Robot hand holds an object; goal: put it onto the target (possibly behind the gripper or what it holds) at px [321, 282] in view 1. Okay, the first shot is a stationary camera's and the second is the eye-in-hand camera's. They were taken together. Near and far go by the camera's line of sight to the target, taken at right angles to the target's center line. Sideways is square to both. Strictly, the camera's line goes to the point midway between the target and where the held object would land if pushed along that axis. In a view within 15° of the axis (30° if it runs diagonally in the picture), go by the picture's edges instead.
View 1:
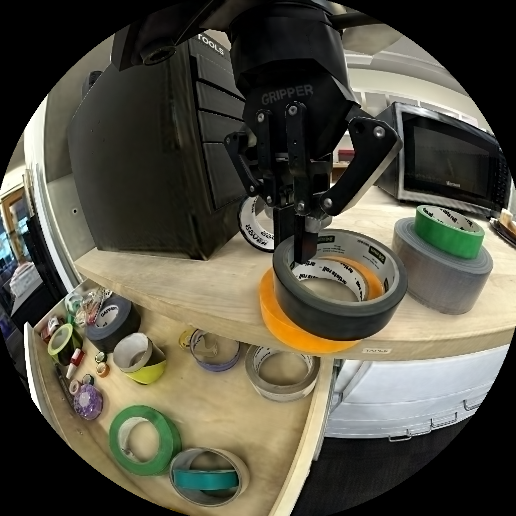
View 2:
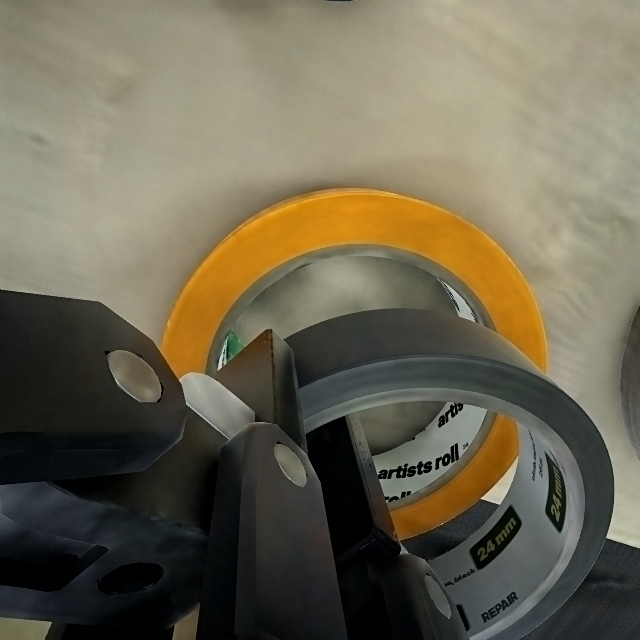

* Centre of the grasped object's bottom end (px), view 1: (337, 285)
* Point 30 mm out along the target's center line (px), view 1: (323, 250)
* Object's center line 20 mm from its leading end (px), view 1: (341, 263)
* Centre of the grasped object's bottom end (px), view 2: (380, 472)
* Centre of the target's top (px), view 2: (356, 395)
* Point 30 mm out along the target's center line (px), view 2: (373, 464)
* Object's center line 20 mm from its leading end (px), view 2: (399, 534)
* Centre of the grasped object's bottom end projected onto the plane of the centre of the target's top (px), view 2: (375, 451)
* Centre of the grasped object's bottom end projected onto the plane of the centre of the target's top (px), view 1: (335, 295)
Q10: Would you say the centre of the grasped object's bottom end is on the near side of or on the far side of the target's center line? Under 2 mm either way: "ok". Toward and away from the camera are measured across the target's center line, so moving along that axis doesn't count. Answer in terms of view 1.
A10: Near side
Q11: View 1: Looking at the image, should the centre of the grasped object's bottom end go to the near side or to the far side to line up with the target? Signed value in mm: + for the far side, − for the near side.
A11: 14.2
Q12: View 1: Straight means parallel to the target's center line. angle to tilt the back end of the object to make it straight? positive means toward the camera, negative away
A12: -3°
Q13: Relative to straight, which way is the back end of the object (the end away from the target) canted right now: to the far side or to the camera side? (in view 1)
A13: Camera side
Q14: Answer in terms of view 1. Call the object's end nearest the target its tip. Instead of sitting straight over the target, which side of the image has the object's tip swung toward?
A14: Left
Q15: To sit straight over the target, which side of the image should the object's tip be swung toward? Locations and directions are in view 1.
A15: Right
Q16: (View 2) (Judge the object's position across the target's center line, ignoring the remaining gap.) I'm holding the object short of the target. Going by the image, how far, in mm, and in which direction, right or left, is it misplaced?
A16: 1.2 mm, right
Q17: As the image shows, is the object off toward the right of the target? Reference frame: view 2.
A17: Yes
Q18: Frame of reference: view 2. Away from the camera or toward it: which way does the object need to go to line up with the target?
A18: toward
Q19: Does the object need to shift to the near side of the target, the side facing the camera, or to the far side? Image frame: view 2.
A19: near
